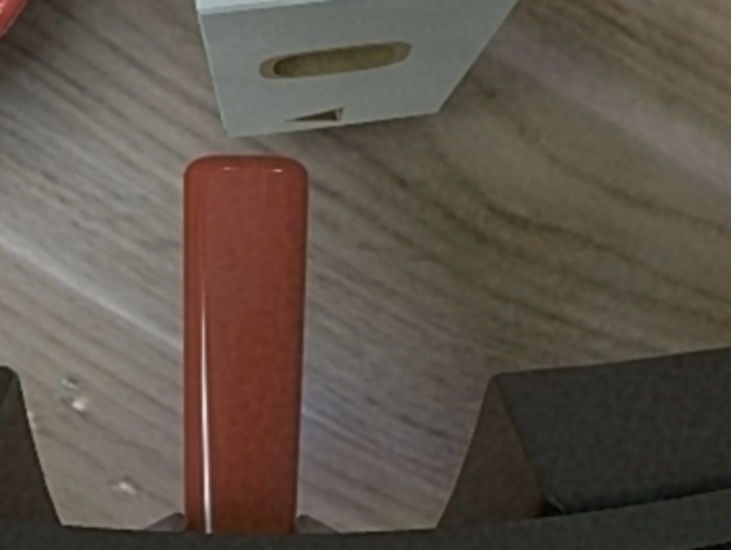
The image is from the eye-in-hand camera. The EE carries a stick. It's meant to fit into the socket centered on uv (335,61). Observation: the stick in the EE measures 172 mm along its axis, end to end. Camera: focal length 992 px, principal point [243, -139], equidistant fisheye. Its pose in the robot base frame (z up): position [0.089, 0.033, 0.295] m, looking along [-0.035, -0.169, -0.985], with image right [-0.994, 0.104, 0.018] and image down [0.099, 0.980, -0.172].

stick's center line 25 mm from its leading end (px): [244, 309]
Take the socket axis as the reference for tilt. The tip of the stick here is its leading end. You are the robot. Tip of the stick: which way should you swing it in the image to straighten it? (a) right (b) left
b
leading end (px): [247, 157]
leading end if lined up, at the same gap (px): [347, 147]
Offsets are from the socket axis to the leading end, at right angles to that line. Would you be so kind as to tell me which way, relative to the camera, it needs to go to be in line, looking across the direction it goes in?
Away from the camera
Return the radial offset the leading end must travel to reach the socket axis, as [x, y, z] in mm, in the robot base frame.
[-16.5, 0.5, -1.5]
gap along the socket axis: 14.8 mm
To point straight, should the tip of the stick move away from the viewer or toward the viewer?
toward
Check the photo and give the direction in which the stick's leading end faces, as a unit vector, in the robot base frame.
[-0.12, -0.94, -0.33]
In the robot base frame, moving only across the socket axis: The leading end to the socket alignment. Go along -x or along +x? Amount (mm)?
16.5 mm -x
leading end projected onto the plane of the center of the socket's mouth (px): [237, 69]
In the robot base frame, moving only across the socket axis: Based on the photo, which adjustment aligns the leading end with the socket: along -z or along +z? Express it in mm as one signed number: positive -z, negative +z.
+1.5
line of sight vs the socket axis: 75.6 deg
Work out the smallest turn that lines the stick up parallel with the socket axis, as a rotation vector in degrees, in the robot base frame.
[-3, -2, 7]
